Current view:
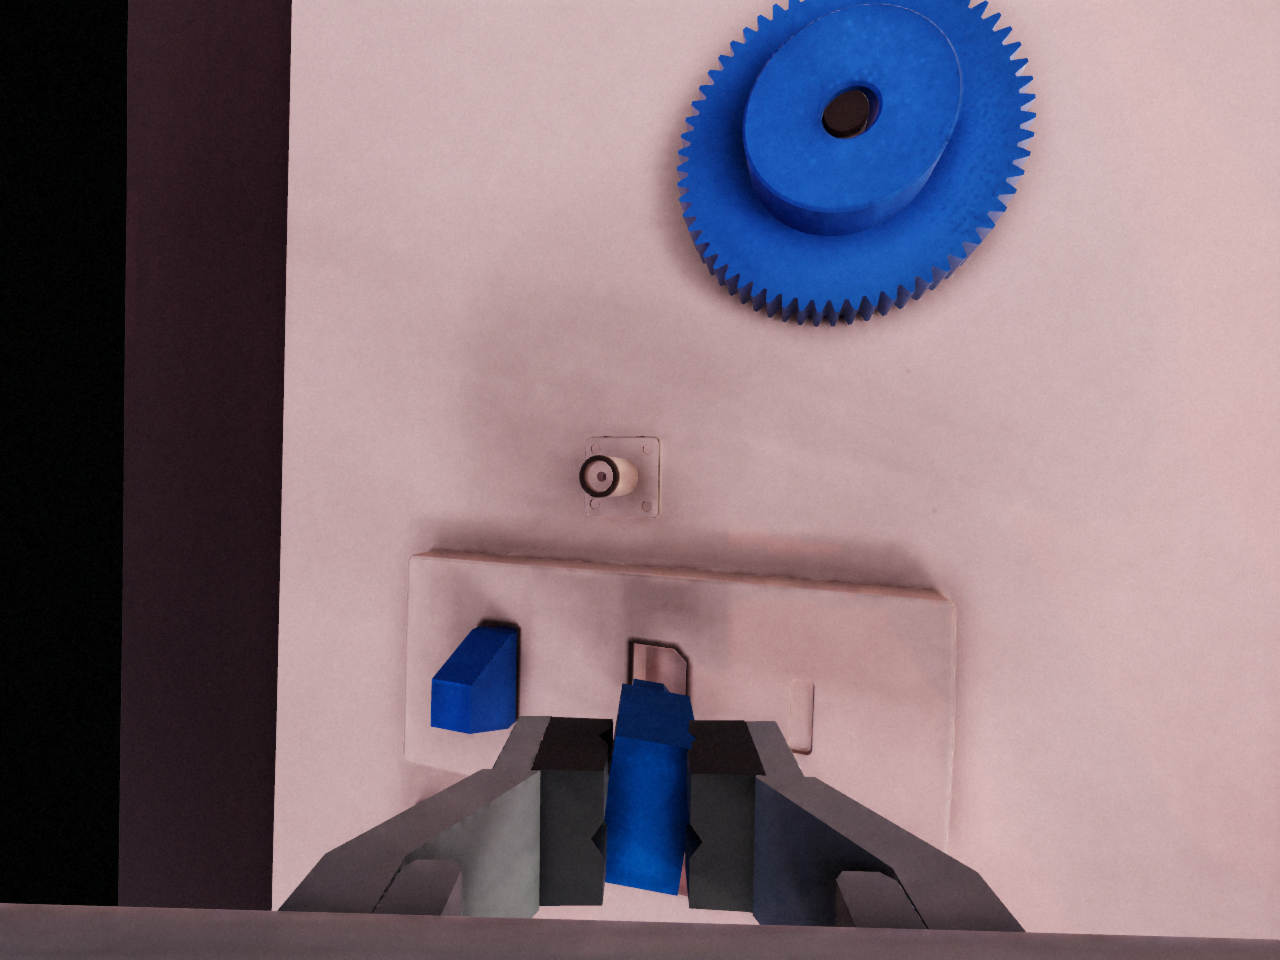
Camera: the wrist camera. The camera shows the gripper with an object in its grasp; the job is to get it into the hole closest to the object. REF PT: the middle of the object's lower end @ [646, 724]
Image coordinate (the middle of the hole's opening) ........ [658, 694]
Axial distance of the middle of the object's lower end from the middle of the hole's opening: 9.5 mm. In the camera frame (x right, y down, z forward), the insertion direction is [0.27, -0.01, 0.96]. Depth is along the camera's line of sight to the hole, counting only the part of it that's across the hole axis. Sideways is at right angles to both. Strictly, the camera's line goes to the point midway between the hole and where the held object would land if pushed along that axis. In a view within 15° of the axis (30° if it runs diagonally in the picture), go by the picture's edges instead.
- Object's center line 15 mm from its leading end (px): [646, 772]
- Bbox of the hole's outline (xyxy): [630, 644, 686, 744]
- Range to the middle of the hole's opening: 11.6 cm
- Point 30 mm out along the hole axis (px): [610, 775]
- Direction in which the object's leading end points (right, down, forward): [0.02, -0.03, 1.00]
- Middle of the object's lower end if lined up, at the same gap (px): [645, 715]
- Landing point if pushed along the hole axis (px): [658, 703]

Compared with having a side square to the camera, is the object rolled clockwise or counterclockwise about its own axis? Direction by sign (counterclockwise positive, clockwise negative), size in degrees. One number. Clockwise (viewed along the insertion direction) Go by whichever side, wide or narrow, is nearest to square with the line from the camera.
-9

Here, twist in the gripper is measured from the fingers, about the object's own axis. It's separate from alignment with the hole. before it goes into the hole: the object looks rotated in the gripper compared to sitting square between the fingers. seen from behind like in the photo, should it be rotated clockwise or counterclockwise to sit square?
counterclockwise

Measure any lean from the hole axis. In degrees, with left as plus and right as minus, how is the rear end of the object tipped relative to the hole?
-14°

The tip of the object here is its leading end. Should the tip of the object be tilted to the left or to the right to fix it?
The tip should be tilted to the right.

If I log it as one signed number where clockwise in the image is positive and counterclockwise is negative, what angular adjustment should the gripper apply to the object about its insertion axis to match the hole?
-8°

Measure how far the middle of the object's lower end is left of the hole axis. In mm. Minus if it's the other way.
-1.0

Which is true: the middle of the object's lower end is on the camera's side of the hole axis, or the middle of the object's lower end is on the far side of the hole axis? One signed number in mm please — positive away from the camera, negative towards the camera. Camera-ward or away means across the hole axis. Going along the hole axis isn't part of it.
1.5

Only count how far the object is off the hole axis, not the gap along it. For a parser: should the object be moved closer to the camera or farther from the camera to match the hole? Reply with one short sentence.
It should be moved closer to the camera.
